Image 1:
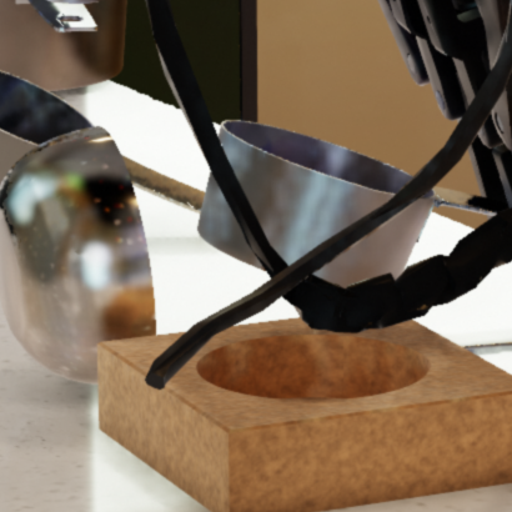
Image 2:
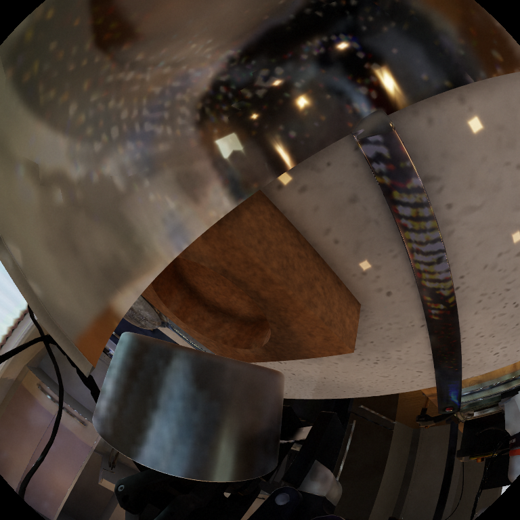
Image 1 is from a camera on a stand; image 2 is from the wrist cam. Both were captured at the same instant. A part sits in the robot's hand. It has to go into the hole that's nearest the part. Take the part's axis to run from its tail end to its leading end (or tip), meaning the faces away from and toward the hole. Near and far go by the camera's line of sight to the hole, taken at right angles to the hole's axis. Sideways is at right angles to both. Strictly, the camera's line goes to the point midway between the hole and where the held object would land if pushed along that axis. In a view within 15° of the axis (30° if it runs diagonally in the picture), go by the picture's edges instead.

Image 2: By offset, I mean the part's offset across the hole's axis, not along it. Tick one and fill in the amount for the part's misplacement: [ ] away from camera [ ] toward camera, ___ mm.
Toward camera, 15.3 mm

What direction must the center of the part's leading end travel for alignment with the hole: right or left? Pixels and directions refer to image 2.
left

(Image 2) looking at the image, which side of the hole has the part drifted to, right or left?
right

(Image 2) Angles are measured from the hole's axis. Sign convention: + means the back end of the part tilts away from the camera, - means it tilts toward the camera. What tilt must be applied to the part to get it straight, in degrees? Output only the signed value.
-9.3

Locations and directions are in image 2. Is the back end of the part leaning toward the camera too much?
No

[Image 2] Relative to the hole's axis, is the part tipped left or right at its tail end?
right

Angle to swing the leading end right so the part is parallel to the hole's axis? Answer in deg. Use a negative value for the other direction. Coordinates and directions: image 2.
+16.3
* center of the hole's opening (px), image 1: (313, 366)
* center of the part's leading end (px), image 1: (294, 263)
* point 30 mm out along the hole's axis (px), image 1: (313, 246)
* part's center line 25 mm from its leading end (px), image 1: (326, 168)
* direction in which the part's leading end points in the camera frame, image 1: [-0.32, 0.93, 0.19]
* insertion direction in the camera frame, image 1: [-0.01, 0.96, 0.29]
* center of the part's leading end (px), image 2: (202, 358)
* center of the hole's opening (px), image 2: (205, 310)
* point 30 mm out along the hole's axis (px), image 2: (166, 373)
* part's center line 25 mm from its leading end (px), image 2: (186, 433)
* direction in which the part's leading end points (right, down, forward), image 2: [0.17, -0.85, 0.51]
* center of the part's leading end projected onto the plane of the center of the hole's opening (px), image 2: (232, 306)
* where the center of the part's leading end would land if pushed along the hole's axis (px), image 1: (295, 347)

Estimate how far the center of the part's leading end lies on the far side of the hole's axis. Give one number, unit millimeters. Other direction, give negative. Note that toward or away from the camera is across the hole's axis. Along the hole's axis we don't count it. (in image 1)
+16.5

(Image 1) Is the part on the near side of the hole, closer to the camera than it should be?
No

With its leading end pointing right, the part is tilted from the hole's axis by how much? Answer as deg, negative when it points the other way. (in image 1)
-18.2
